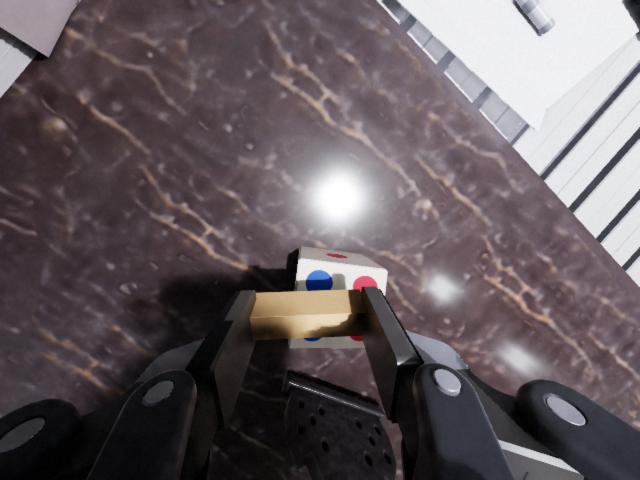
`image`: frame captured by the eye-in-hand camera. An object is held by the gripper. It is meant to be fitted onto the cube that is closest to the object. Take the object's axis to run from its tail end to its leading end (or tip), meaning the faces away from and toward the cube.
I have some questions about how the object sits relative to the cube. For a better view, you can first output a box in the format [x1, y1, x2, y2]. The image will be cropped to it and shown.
[120, 110, 420, 410]
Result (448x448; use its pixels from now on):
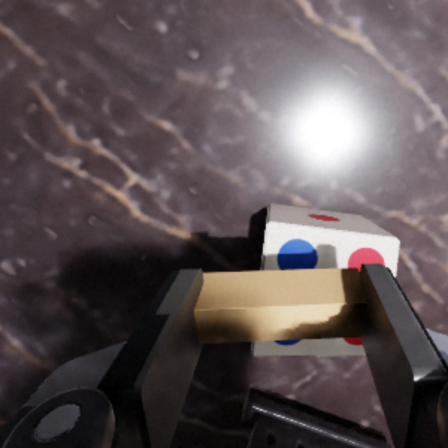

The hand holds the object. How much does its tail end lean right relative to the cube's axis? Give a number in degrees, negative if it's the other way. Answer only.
-4

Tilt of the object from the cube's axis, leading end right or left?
right

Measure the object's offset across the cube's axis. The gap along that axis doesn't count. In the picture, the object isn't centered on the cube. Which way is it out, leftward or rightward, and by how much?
Leftward, 14.5 mm

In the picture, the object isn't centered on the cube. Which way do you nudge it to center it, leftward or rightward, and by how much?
Rightward, 14.5 mm

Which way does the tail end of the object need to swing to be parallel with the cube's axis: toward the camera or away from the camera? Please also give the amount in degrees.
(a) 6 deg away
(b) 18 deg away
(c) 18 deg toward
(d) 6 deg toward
c

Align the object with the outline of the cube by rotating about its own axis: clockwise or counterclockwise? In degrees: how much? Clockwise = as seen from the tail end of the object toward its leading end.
clockwise, 5 deg

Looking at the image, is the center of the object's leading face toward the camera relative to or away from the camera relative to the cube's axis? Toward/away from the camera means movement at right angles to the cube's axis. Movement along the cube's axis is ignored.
toward

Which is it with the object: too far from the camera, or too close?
Too close to the camera, 18.9 mm.
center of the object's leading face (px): (280, 286)
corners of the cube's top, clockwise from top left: (260, 223), (401, 231), (387, 360), (251, 357)
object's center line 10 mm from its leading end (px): (281, 311)
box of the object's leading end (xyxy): [200, 267, 356, 305]
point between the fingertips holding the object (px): (282, 291)
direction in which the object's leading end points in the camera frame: [-0.08, -0.41, 0.91]
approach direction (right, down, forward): [-0.08, -0.10, 0.99]
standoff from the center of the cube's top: 25.7 mm
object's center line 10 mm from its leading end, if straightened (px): (281, 300)
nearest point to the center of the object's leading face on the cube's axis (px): (340, 329)
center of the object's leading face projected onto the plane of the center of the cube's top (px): (279, 260)
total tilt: 18 deg
